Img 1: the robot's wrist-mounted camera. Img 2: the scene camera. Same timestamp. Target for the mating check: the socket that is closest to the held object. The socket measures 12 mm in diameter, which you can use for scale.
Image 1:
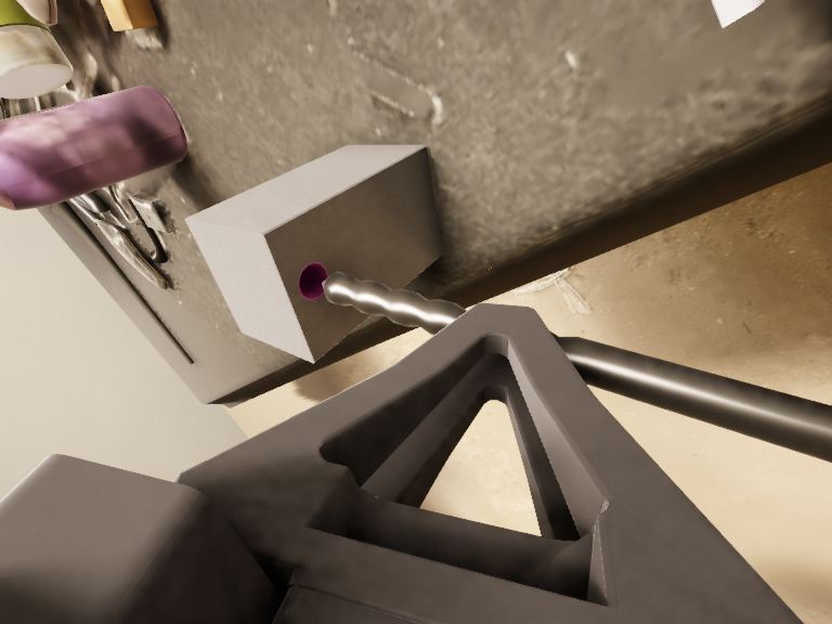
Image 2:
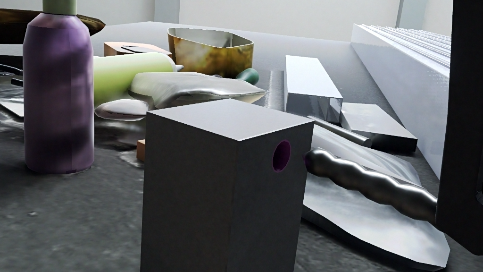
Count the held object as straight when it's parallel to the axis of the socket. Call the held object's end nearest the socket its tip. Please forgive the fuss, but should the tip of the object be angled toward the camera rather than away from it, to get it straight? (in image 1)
No
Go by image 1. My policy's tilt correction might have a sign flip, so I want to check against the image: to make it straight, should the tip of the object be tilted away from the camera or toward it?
The tip should be tilted away from the camera.
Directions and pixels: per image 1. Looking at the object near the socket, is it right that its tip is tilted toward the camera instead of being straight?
Yes
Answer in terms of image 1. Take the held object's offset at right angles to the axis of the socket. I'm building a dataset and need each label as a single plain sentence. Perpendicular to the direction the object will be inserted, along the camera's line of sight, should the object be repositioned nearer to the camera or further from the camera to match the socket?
It should be repositioned further from the camera.
